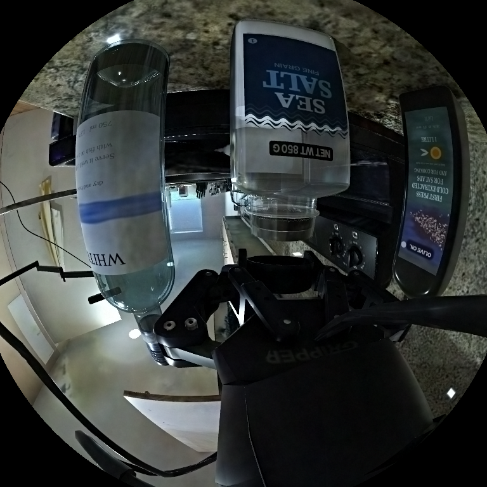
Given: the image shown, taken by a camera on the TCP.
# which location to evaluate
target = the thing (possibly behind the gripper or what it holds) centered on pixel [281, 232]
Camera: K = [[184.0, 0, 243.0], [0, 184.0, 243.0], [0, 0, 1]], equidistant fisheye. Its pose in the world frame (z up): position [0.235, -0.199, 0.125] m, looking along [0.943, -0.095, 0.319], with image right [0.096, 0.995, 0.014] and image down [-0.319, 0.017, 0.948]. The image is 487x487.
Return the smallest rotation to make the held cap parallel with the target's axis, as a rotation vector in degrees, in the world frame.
[-1, 15, 0]
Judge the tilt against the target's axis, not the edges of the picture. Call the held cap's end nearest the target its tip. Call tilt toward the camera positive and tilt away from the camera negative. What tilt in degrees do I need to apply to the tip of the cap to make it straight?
+15°
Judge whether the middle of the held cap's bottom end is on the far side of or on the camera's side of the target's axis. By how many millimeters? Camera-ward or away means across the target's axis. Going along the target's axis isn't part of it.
Can't tell exactly from this view: somewhere between 8 mm to the camera's side and 5 mm to the far side. A closer look or another angle would help.
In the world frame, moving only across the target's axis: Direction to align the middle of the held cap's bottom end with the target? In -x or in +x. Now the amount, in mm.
Can't tell exactly from this view: somewhere between 4 mm -x and 8 mm +x. I'd look again from closer, or from another side.
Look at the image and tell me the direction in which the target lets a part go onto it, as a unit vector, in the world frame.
[0.00, 0.00, -1.00]
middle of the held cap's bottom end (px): (279, 259)
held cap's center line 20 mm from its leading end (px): (278, 283)
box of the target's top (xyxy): [250, 225, 312, 242]
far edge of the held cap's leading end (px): (280, 255)
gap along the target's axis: 22 mm
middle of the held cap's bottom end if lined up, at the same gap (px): (280, 258)
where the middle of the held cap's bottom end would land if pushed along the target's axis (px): (281, 233)
